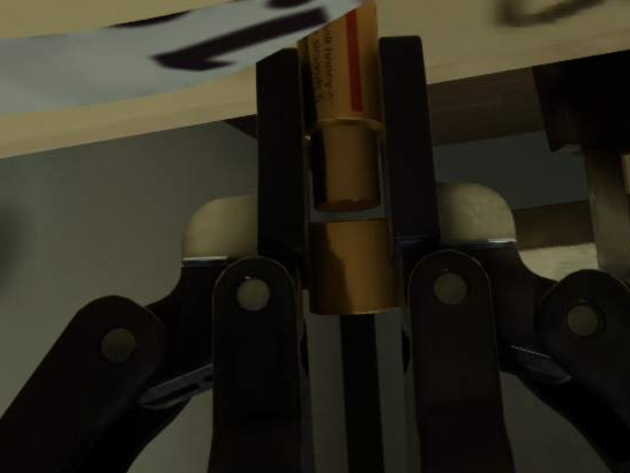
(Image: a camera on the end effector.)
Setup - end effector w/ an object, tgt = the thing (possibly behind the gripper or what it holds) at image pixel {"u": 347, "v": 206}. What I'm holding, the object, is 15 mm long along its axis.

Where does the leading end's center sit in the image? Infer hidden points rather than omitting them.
(349, 220)
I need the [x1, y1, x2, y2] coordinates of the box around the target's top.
[313, 199, 380, 212]
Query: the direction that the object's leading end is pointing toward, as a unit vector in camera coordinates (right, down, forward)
[-0.06, -1.00, 0.06]
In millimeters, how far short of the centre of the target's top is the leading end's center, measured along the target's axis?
3 mm
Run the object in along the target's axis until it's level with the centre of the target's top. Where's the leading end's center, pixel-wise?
(348, 205)
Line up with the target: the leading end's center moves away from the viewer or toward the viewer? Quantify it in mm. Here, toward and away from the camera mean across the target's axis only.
0 mm
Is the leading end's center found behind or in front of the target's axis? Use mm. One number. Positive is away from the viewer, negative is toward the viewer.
0
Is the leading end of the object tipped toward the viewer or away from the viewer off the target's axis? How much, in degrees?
Toward, 8.9°
